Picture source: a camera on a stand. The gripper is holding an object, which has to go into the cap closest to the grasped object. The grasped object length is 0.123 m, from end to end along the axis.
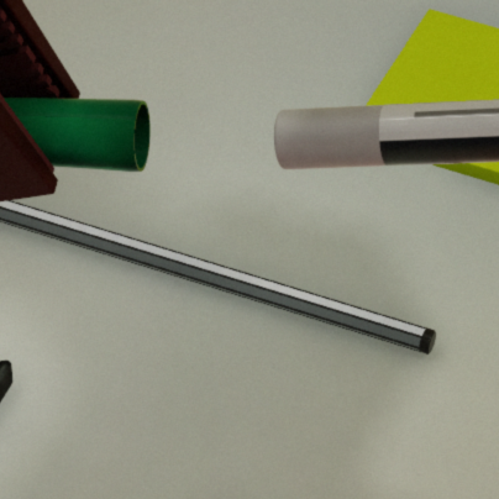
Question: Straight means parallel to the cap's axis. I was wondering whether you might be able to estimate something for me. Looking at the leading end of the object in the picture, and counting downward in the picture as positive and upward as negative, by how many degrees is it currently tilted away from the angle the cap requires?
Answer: +5°
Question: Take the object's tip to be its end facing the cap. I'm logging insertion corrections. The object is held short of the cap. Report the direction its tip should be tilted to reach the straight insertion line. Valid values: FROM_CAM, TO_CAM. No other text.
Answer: TO_CAM
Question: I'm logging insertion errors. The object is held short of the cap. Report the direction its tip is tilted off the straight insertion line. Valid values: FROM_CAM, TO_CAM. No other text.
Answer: FROM_CAM
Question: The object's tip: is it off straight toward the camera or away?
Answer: Away, by 6°.
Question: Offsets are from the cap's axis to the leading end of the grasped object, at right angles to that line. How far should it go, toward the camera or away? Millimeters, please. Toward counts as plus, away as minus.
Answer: +2.3 mm
